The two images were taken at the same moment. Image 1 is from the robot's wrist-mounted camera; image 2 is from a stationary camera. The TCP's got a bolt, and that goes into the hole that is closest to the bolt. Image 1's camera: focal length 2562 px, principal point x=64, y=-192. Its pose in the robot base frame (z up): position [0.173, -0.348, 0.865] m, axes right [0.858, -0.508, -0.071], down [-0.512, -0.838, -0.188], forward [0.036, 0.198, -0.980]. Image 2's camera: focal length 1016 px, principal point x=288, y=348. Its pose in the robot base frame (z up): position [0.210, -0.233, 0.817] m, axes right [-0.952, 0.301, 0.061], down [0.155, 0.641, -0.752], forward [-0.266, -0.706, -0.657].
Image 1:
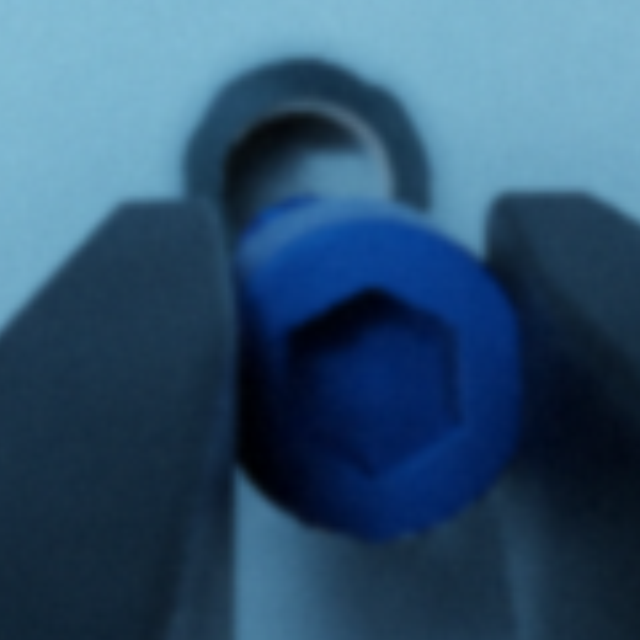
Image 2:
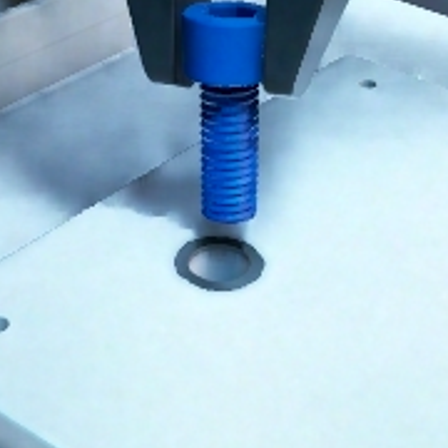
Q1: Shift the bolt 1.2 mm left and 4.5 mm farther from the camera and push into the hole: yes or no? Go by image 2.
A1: No. That move goes the wrong way. Swing the bolt's top 9.4° closer to the camera, pivoting on its lower end. Move the bolt 1.2 mm left and 4.5 mm closer to the camera. Then slide it straight in.
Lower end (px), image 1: x=311, y=274
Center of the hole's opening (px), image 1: x=306, y=184
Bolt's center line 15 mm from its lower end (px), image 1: x=341, y=325
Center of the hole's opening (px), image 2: x=219, y=262
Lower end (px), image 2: x=229, y=213
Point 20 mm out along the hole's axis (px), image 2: x=222, y=136
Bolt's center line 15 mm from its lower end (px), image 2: x=229, y=110
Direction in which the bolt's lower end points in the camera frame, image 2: [-0.04, 0.85, 0.53]
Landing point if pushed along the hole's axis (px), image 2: x=228, y=244
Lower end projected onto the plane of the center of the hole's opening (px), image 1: x=308, y=275
